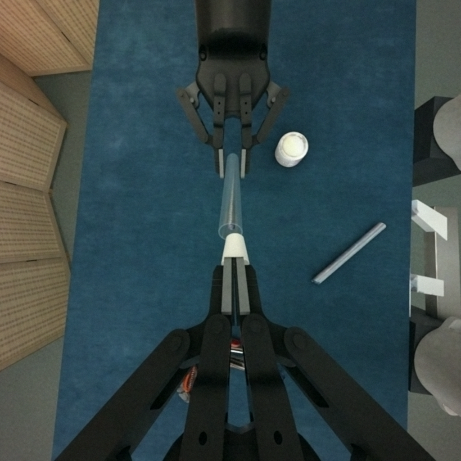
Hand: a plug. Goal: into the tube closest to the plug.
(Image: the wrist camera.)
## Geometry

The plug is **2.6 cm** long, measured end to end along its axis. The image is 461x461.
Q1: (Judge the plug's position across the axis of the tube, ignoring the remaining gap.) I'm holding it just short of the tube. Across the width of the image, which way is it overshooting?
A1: To the right.

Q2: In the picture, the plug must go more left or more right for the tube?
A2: More left

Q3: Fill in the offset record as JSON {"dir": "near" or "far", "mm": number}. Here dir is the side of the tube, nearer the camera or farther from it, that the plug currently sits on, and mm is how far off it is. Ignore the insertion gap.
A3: {"dir": "far", "mm": 4.2}
